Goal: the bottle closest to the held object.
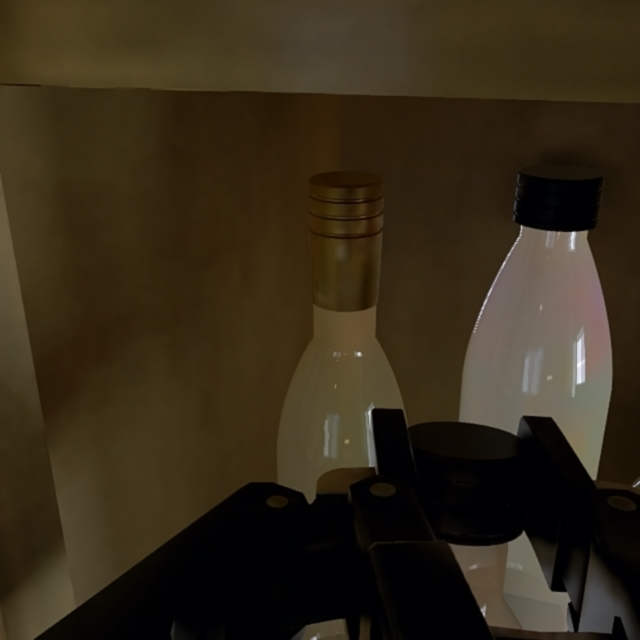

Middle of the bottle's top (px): (453, 538)
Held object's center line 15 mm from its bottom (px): (462, 455)
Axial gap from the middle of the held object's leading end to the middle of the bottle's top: 5.7 mm
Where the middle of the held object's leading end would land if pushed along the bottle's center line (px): (456, 537)
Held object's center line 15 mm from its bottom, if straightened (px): (462, 462)

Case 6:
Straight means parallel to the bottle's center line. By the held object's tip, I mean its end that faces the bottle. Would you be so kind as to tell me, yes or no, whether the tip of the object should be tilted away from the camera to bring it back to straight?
Yes

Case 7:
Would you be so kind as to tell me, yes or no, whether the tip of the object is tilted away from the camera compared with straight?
No

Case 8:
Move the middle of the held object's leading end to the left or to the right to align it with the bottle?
Left

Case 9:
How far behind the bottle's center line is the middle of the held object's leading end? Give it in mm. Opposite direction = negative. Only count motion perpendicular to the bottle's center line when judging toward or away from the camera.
0.3
